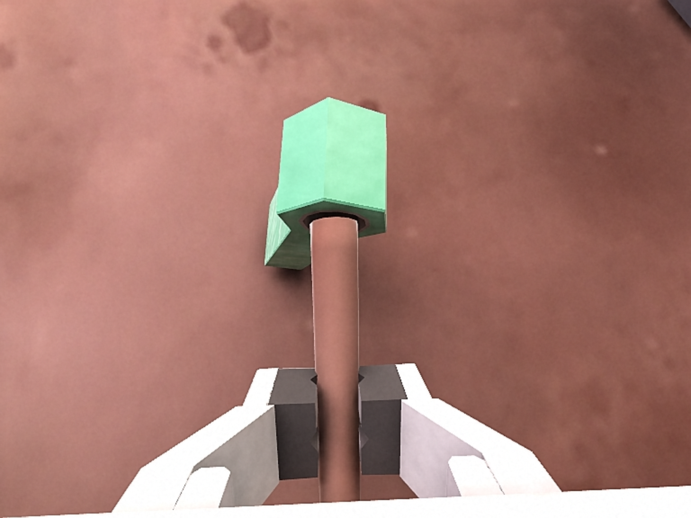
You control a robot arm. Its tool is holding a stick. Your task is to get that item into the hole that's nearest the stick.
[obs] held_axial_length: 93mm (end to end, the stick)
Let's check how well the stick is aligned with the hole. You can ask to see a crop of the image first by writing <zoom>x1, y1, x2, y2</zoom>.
<zoom>180, 120, 460, 400</zoom>
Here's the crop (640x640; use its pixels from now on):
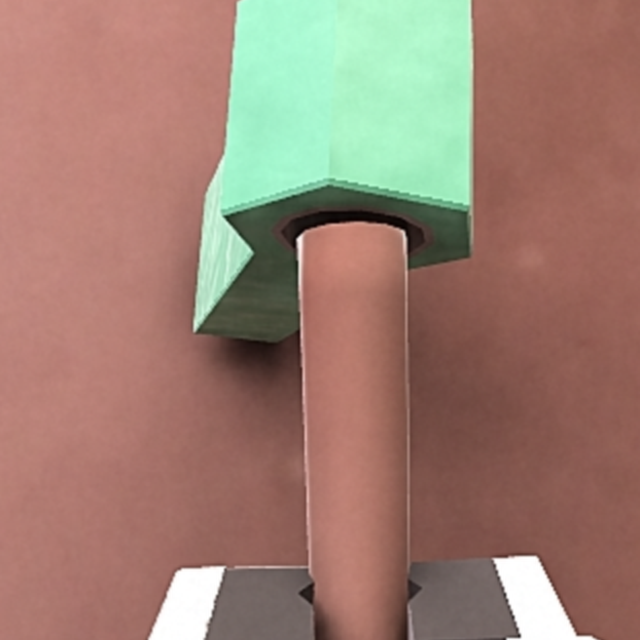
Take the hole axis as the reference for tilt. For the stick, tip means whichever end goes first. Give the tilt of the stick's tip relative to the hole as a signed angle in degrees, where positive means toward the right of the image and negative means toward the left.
-4°
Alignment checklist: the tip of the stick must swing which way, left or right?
right
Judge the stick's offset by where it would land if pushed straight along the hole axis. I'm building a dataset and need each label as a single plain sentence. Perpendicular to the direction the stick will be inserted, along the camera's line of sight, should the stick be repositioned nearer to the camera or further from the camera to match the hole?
It should be repositioned further from the camera.
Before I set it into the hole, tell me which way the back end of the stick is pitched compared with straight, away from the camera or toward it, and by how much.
Away from the camera by 4°
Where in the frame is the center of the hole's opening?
(353, 238)
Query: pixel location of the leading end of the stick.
(352, 238)
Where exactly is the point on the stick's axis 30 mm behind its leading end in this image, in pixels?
(360, 521)
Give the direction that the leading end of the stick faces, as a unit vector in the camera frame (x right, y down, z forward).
[-0.03, -0.98, 0.17]
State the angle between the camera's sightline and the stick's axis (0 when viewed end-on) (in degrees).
74 degrees
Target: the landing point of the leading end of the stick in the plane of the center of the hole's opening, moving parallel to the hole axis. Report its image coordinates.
(353, 214)
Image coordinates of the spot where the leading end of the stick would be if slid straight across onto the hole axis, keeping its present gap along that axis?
(352, 259)
